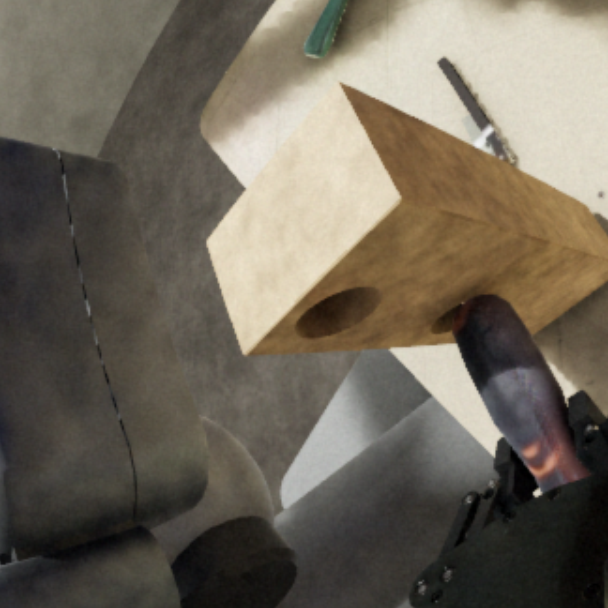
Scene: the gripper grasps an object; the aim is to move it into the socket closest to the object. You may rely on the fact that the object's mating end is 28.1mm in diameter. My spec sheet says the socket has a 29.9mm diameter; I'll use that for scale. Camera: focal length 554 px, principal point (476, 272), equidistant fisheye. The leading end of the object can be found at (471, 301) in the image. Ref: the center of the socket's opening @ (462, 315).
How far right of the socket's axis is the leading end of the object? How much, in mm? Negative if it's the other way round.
6.0
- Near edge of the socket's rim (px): (456, 305)
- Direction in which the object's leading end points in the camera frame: [-0.46, -0.81, 0.36]
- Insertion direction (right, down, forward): [-0.47, -0.81, 0.35]
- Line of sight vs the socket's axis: 73°
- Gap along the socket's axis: 0.9 mm
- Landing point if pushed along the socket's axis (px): (470, 299)
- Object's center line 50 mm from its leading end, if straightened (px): (534, 411)
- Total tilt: 1°
